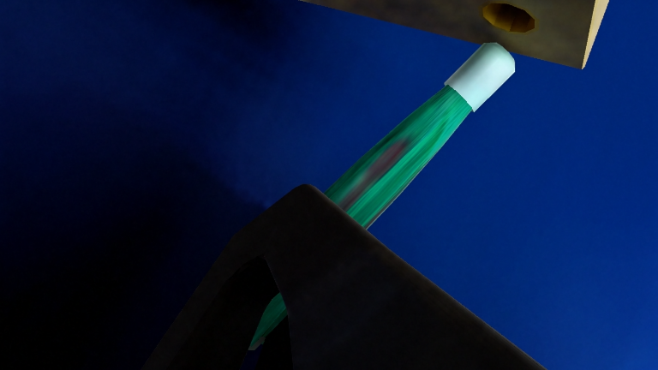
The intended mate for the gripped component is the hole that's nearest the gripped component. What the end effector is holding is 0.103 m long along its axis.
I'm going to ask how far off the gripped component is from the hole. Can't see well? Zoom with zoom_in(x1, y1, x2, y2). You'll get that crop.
zoom_in(280, 0, 570, 290)
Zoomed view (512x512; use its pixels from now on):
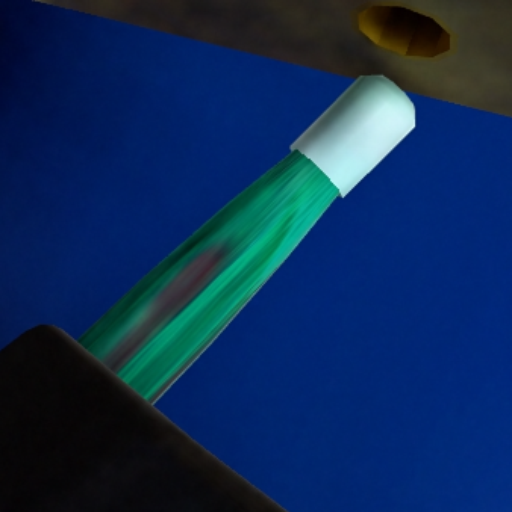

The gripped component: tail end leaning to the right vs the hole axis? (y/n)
No

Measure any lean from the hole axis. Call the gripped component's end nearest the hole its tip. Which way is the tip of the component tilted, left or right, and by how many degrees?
Right, 24.2 degrees

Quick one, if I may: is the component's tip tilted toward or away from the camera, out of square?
Toward

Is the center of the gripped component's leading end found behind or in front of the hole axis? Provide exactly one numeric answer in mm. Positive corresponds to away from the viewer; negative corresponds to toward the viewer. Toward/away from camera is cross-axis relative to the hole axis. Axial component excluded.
5

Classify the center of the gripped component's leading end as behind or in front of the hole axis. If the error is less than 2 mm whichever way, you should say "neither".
Behind

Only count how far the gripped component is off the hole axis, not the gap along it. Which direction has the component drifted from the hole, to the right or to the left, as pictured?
It has drifted to the right.

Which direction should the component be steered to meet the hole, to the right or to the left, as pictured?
It should be steered to the left.
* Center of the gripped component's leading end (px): (397, 91)
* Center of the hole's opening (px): (403, 32)
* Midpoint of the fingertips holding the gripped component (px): (39, 421)
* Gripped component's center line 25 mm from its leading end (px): (155, 330)
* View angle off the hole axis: 63.0°
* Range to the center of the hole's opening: 8.4 cm
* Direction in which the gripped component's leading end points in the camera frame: [0.70, -0.70, -0.10]
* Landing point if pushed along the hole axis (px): (406, 67)
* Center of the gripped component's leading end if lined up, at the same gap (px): (393, 56)
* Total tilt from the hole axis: 26.1°
